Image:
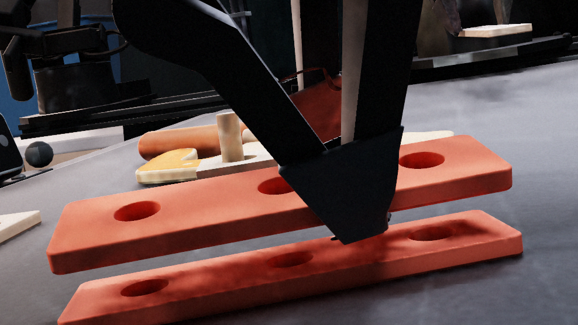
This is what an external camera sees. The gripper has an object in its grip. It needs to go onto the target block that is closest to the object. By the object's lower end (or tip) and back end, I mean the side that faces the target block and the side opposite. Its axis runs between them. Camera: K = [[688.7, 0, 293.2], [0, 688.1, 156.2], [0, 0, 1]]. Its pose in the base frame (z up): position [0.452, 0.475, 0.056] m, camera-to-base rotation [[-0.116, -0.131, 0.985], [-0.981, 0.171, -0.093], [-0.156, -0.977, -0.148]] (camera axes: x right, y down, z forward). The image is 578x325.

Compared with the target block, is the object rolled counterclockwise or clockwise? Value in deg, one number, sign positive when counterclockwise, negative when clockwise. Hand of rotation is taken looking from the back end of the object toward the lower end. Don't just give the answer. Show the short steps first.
Across its lower end, its midline runs from (60, 248) to (492, 170)
Matched to the target block, that would run from (61, 246) to (493, 171)
So it's rolled about 1° counterclockwise
Final answer: 1

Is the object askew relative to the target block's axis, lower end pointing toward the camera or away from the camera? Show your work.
Lower end at (283, 208)
10 mm back along its center line: (278, 171)
If it were straight, that would be at (277, 169)
The difference has a component of 1.3 px toward the camera
At about 0.67 px/mm, that's 1.3 / 0.67 = 1.9 mm
Its back end leans asin(1.9 / 10) = 11° that way, so its lower end points away from the camera
Final answer: Away

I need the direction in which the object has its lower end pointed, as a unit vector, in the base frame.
[0.19, 0.01, -0.98]

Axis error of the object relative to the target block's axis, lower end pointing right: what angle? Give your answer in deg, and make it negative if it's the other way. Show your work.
Lower end at (283, 208)
10 mm back along its center line: (278, 171)
If it were straight, that would be at (277, 169)
The difference has a component of 0.8 px right
At about 4.07 px/mm, that's 0.8 / 4.07 = 0.2 mm
Its back end leans asin(0.2 / 10) = 1° that way, so its lower end points left
Final answer: -1

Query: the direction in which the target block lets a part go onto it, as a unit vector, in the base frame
[0.00, 0.00, -1.00]

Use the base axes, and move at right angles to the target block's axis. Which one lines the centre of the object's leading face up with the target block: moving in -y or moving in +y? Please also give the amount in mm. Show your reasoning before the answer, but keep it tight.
Move right ≈ -0.4 mm, along [-0.07, -1.00, 0.00]
Move away from the camera ≈ -1.7 mm, along [1.00, -0.07, 0.00]
y: -0.4 × -1.0 + -1.7 × -0.07 = 0.5 mm
Final answer: +y, 0.5 mm
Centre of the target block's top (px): (290, 259)
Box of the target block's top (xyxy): [53, 208, 527, 324]
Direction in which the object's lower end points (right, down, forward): [0.12, 0.93, 0.34]
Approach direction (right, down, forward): [0.16, 0.98, 0.15]
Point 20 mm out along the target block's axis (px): (278, 181)
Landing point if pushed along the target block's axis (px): (292, 257)
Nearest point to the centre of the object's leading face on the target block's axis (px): (282, 209)
